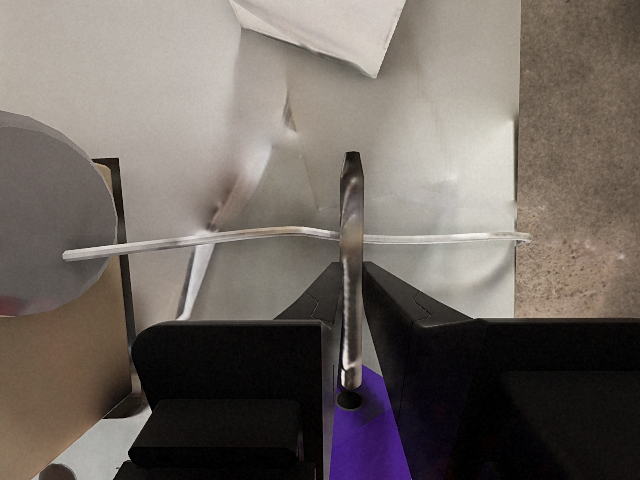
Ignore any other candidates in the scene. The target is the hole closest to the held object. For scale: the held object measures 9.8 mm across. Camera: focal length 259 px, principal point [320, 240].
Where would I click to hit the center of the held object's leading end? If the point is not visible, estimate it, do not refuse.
[350, 385]
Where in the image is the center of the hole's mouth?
[349, 399]
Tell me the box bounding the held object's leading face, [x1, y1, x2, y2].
[340, 378, 360, 392]
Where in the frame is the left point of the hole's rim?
[336, 399]
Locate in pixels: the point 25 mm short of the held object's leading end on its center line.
[350, 331]
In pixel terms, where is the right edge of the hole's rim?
[362, 400]
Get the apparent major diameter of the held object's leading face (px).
20
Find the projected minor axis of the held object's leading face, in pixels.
13
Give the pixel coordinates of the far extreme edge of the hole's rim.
[349, 391]
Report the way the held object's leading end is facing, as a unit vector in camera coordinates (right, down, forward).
[0.01, 0.99, 0.11]
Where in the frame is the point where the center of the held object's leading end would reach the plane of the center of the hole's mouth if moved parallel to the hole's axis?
[350, 390]
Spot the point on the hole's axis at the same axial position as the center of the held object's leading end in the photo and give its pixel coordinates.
[349, 394]
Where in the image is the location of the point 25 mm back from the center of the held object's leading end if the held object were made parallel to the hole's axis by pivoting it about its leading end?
[349, 331]
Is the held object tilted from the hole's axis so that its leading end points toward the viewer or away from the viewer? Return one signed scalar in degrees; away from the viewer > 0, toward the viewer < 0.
2
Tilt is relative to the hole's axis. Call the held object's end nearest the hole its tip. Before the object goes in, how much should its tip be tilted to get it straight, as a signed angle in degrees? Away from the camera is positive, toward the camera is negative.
-2°
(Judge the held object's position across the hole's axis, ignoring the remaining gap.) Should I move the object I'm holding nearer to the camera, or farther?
I should move it nearer.
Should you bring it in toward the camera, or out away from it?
In toward the camera
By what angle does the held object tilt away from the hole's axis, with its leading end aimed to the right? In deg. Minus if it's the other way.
-1
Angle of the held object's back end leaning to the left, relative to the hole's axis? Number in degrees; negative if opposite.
-1
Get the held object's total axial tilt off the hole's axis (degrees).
2
